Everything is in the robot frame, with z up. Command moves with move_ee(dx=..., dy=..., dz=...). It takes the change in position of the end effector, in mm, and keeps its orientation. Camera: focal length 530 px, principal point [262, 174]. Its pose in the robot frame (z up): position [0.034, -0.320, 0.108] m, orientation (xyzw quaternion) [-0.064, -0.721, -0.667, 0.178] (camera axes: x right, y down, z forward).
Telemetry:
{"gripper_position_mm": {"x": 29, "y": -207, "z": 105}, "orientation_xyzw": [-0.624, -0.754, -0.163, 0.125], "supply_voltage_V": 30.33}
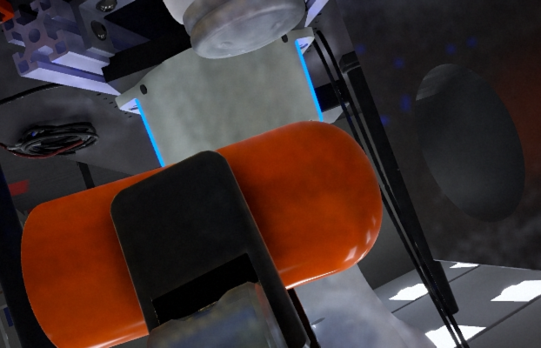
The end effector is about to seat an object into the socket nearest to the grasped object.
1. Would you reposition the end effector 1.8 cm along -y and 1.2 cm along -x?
move_ee(dx=-12, dy=-18, dz=0)
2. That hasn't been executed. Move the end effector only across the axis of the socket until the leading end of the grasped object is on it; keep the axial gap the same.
move_ee(dx=0, dy=3, dz=0)
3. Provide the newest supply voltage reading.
30.33 V
